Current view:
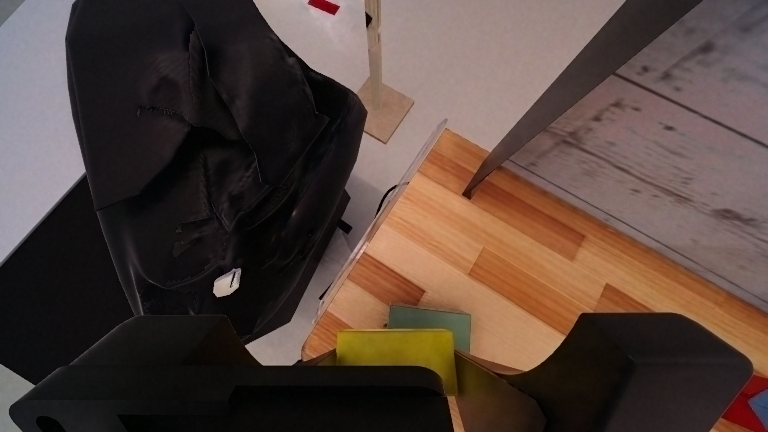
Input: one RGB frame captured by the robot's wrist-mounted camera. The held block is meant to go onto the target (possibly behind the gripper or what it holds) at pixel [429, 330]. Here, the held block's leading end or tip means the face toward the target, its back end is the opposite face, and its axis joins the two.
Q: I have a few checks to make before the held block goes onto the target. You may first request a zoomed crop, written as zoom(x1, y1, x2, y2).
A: zoom(250, 182, 500, 432)
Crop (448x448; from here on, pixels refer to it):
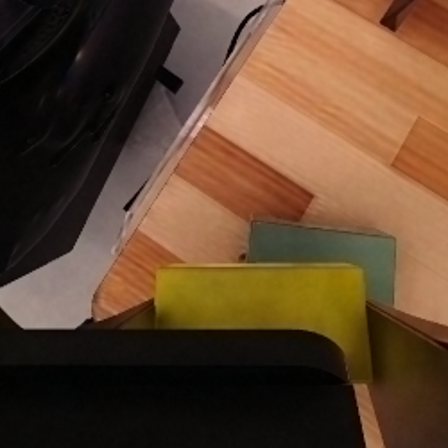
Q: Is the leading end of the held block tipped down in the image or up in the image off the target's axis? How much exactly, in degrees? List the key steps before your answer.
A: Leading end at (258, 310)
20 mm back along its center line: (259, 319)
If it were straight, that would be at (260, 331)
The difference has a component of 12.1 px up in the image
At about 3.75 px/mm, that's 12.1 / 3.75 = 3.2 mm
Its back end leans asin(3.2 / 20) = 9° that way, so its leading end points down in the image
Answer: down, 9°
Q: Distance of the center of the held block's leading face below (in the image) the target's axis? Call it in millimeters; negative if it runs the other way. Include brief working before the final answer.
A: Leading end at (258, 310), target at (321, 266)
Gap along the axis ≈ 33.8 mm
Pushed straight on, it lands at (256, 283)
Its miss has a component of 17.2 px down in the image
Scale that way ≈ 2.65 px/mm
Offset = 17.2 / 2.65 = 6.5 mm
Answer: +6.5
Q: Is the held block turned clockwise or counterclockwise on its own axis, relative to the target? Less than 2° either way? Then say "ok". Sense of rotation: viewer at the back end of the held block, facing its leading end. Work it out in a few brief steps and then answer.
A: Across its leading end, its midline runs from (169, 310) to (349, 309)
Matched to the target, that would run from (170, 298) to (349, 322)
So it's rolled about 7° counterclockwise
Answer: counterclockwise
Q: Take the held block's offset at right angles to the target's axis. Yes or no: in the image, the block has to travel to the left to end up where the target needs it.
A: No
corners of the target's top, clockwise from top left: (250, 219), (398, 237), (394, 316), (242, 297)
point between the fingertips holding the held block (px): (256, 307)
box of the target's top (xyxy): [242, 219, 398, 316]
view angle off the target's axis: 14°
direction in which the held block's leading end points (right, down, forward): [0.02, 0.37, 0.93]
